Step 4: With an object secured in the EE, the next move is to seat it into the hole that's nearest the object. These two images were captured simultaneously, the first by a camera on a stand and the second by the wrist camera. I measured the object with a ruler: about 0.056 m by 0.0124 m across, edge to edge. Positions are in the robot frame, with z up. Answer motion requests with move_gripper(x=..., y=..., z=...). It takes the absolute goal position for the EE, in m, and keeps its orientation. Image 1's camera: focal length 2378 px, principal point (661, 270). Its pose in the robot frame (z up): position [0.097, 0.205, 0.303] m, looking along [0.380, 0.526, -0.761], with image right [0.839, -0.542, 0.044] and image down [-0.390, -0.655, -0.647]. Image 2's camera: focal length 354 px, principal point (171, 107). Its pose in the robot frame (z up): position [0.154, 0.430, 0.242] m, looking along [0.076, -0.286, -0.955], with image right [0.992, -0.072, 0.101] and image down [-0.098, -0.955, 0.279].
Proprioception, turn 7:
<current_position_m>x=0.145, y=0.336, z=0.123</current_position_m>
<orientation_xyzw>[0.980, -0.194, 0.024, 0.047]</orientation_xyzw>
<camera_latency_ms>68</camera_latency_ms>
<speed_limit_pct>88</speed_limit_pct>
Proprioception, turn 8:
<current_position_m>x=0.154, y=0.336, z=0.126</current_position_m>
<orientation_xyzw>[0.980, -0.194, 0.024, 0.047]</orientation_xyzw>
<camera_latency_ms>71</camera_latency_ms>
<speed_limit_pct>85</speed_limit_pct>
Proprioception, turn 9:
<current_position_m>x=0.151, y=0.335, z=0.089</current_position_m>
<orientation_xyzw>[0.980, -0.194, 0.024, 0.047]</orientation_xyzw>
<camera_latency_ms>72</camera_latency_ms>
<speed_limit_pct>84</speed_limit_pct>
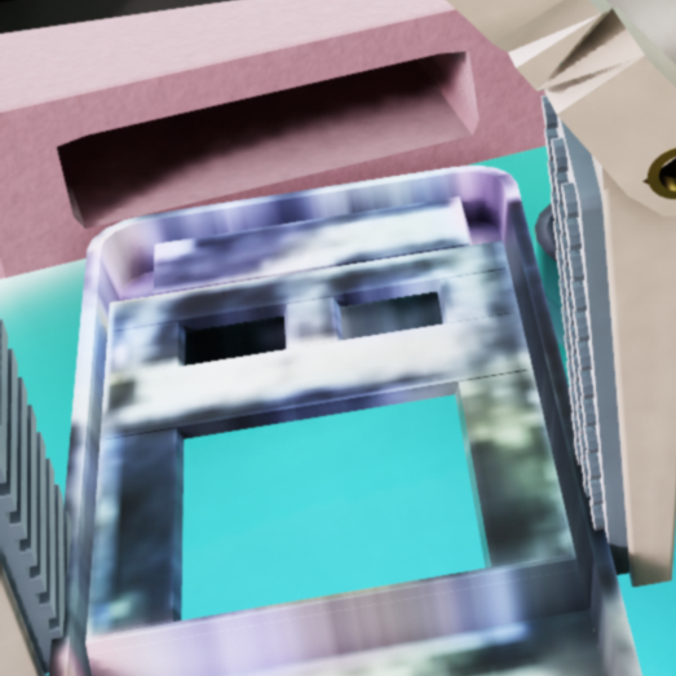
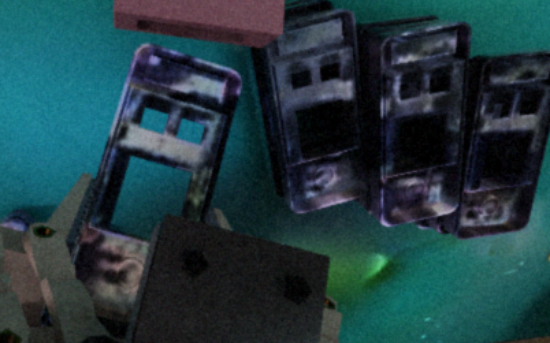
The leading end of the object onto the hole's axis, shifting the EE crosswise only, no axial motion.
move_gripper(x=0.151, y=0.338, z=0.097)
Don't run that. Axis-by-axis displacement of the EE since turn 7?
x=0.006, y=-0.001, z=-0.034
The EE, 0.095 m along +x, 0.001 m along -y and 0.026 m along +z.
move_gripper(x=0.246, y=0.334, z=0.115)
